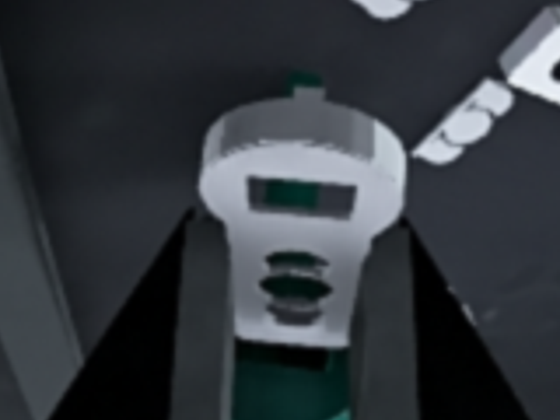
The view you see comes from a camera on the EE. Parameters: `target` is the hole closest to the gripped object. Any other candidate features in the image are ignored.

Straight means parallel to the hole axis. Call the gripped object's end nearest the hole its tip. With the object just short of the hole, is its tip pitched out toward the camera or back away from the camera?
Back away from the camera
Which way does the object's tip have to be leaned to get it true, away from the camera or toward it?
Toward
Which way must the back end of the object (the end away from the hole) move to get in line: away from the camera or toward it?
Away from the camera
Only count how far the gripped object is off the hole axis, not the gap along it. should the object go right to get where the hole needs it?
no
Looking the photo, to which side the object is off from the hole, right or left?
Right
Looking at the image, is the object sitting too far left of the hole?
No
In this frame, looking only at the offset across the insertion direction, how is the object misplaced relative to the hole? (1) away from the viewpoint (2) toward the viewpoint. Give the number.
1
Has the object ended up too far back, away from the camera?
Yes
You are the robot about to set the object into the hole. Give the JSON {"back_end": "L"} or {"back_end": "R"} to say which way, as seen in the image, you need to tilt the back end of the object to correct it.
{"back_end": "R"}
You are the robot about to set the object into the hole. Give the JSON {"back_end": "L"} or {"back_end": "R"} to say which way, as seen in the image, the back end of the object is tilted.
{"back_end": "L"}
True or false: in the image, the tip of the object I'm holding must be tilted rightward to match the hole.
False
